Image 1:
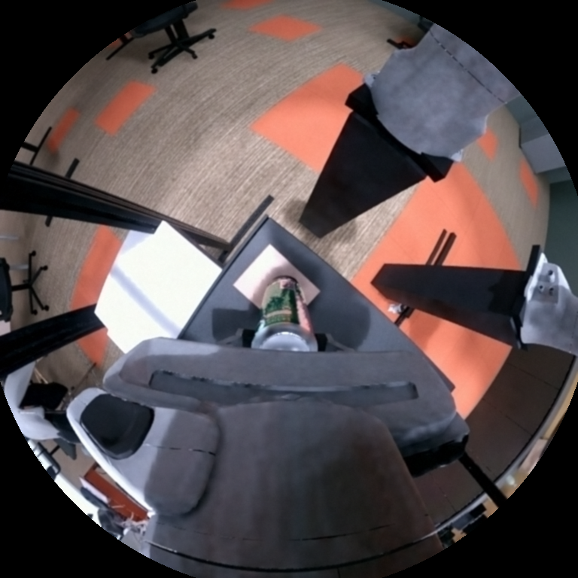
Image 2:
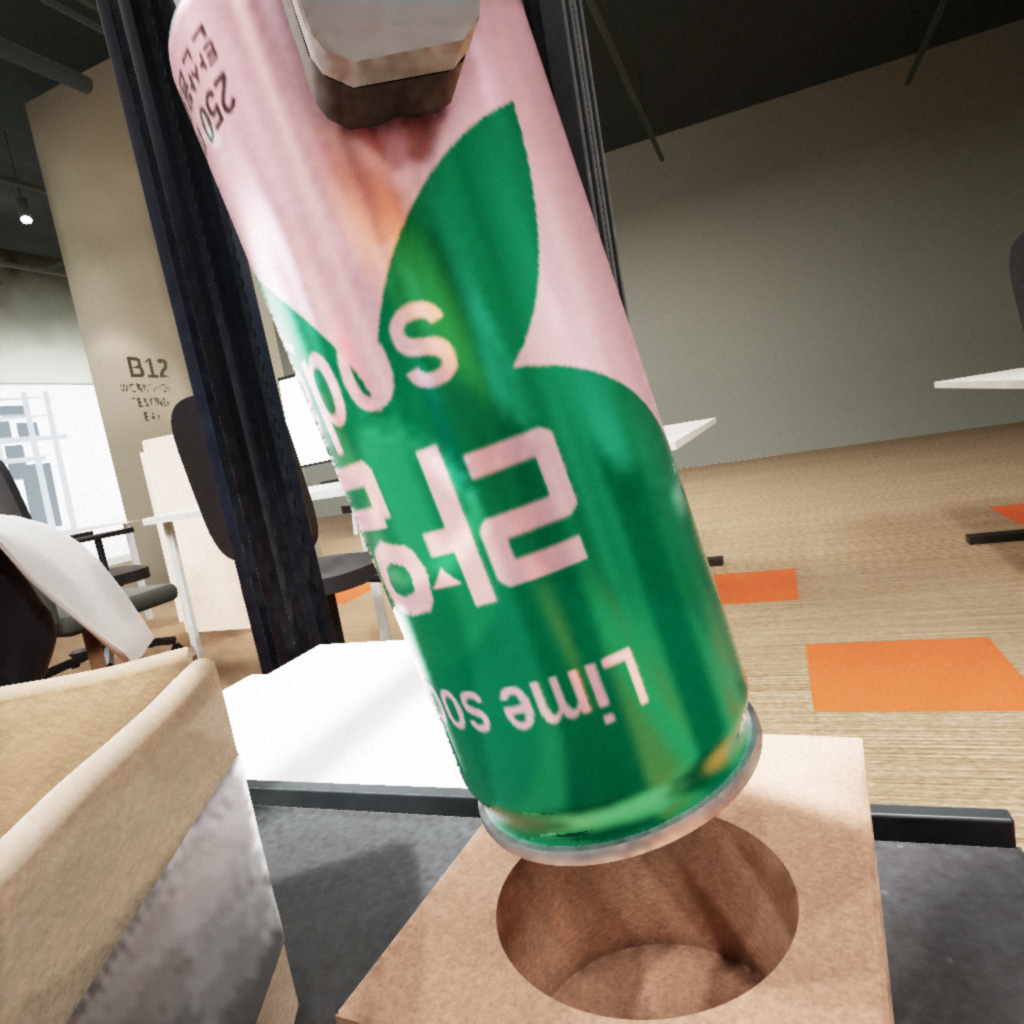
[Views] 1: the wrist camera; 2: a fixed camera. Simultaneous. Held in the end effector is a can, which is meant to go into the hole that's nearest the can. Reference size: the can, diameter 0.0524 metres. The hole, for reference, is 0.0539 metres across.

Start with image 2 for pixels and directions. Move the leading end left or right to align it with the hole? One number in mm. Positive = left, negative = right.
-0.5

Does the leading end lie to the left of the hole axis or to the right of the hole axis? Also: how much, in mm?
0.5 mm left

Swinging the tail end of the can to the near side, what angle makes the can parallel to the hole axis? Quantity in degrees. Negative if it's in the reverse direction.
-3

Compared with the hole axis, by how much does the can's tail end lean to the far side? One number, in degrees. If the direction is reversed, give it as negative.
-3

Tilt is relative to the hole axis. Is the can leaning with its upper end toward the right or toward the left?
Its upper end is leaning toward the left.

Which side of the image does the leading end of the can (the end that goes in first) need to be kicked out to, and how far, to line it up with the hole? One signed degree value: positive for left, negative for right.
10°

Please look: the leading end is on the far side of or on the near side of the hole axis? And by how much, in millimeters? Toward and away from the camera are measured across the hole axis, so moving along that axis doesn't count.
0.4 mm to the far side

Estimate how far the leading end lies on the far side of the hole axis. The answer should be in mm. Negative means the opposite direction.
0.4

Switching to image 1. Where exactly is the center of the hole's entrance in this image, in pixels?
(284, 293)

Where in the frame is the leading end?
(284, 296)

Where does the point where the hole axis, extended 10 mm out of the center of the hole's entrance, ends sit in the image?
(284, 294)

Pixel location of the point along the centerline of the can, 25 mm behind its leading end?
(284, 303)

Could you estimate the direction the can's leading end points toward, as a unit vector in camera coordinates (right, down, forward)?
[-0.02, -0.30, 0.95]

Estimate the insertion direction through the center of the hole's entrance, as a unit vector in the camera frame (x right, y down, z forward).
[-0.04, -0.12, 0.99]

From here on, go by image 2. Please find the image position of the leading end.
(616, 761)

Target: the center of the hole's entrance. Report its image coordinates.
(640, 891)

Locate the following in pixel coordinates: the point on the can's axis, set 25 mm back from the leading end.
(570, 636)

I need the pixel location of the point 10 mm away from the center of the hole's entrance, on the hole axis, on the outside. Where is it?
(632, 841)

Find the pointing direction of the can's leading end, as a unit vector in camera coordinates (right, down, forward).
[0.35, 0.93, 0.15]

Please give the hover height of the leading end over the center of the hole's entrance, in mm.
25.4

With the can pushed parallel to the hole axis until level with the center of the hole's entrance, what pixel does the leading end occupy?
(637, 890)

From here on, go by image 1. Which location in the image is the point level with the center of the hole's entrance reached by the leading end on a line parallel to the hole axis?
(283, 293)
